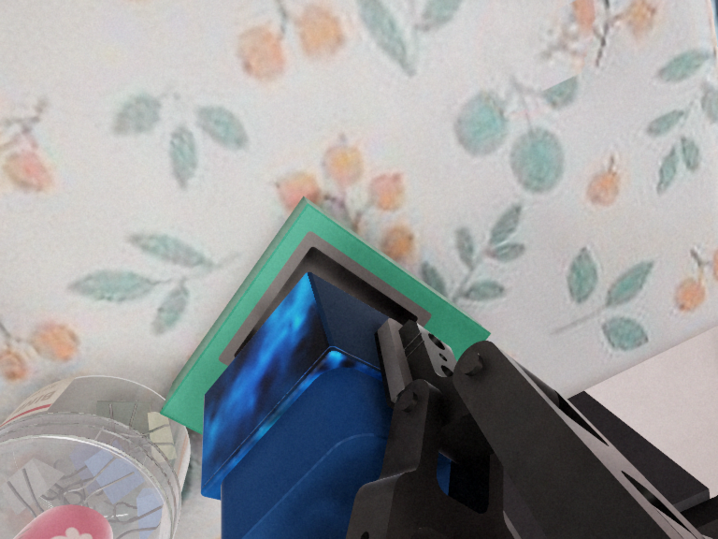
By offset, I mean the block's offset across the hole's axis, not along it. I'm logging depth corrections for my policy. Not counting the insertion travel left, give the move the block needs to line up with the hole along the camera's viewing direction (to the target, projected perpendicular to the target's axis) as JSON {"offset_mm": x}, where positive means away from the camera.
{"offset_mm": 8}
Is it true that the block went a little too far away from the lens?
No
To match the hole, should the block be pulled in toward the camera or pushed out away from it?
Pushed out
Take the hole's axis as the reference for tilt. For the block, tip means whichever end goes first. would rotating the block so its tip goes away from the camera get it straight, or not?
yes
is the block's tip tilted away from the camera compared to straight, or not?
no
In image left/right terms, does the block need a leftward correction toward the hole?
No
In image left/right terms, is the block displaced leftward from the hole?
Yes
